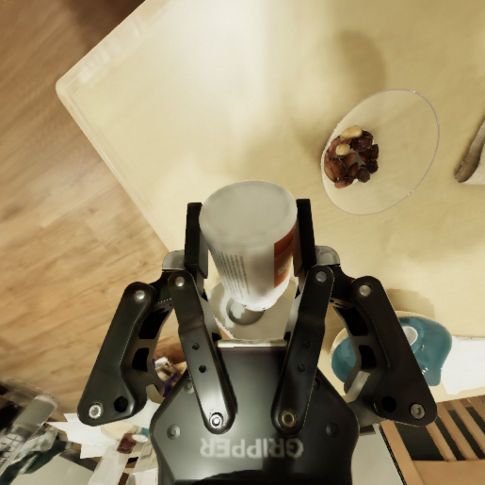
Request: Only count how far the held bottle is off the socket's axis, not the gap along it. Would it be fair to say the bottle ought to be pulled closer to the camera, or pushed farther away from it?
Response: pushed

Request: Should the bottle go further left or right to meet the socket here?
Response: left

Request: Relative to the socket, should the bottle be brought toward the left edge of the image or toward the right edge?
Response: It should be brought toward the left edge.
